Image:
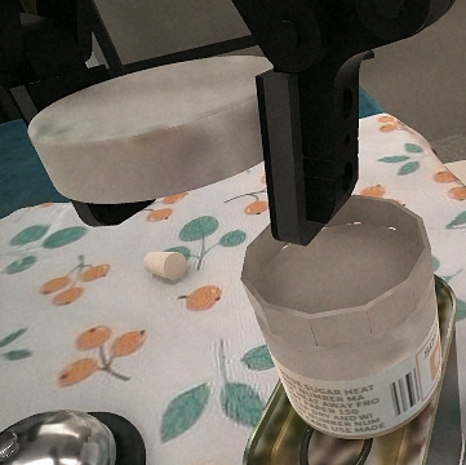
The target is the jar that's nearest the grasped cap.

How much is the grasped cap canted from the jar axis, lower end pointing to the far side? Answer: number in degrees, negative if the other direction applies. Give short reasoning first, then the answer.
If it were straight, the grasped cap would be seen about 69° from end-on
It's seen about 72° from end-on
Its back end leans 72 - 69 = 3° to the far side, so its lower end points to the near side
So: -3

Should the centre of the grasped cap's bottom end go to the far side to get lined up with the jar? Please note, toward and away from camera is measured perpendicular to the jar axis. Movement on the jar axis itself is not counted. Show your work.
Lower end at x=183, y=144, jar at x=334, y=247
Gap along the axis ≈ 30.6 mm
Pushed straight on, it lands at x=225, y=246
Its miss has a component of 34.8 px to the far side
Scale that way ≈ 2.21 px/mm
Offset = 34.8 / 2.21 = 15.7 mm
So: no

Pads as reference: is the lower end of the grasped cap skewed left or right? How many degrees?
0°

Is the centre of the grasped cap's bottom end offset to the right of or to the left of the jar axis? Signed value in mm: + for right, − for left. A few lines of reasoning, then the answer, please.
Lower end at x=183, y=144, jar at x=334, y=247
Gap along the axis ≈ 30.6 mm
Pushed straight on, it lands at x=225, y=246
Its miss has a component of 103.2 px left
Scale that way ≈ 3.88 px/mm
Offset = 103.2 / 3.88 = 26.6 mm
So: -26.6

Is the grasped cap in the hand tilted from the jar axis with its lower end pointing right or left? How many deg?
left, 2°

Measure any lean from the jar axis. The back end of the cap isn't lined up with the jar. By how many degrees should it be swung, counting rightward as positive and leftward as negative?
-2°

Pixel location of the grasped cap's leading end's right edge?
x=297, y=116

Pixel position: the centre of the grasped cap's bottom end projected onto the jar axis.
x=307, y=138
